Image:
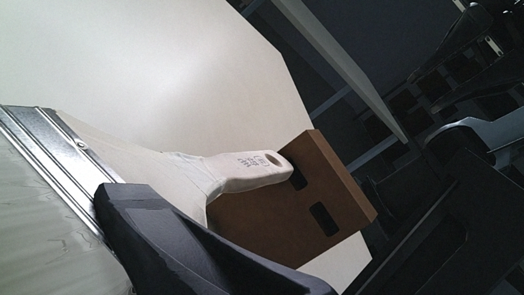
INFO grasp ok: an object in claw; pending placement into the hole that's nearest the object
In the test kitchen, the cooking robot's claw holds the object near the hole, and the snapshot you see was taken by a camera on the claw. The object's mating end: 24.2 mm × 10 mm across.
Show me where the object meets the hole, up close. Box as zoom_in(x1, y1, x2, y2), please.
zoom_in(240, 110, 350, 220)
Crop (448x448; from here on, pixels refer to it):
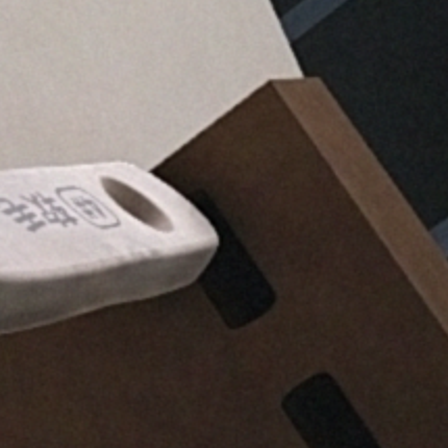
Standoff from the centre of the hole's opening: 5.2 mm
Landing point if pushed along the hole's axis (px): (181, 216)

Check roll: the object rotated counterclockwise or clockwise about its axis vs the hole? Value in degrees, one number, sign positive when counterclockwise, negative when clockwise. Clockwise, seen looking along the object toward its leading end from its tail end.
+17

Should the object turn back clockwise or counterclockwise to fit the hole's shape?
clockwise

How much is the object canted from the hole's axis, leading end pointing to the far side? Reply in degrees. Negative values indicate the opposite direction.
0

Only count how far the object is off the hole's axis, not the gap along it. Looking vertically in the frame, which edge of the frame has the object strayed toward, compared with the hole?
The top edge

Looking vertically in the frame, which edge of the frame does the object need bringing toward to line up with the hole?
The bottom edge
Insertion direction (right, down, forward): [0.40, -0.05, 0.92]

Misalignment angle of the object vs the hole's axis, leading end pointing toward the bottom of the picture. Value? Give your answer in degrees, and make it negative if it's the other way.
+1
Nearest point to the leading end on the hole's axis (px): (207, 262)
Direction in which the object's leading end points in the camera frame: [0.40, -0.03, 0.92]

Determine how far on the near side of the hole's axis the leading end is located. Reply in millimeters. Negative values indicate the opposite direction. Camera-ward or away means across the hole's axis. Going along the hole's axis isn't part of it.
-4.2

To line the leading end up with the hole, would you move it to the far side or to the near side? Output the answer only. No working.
Near side
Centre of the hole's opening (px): (216, 259)
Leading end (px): (171, 219)
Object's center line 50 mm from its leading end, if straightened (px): (52, 249)
